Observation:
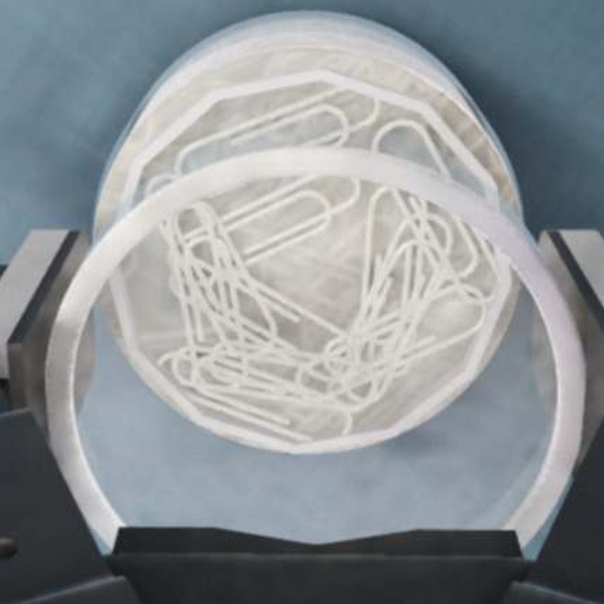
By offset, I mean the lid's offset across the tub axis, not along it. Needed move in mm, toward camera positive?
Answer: 6 mm
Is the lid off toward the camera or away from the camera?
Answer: away from the camera
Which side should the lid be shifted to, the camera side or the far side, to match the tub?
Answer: The camera side, 6 mm.
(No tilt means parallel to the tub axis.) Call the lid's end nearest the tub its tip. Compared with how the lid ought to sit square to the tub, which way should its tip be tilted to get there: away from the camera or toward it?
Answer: Away from the camera
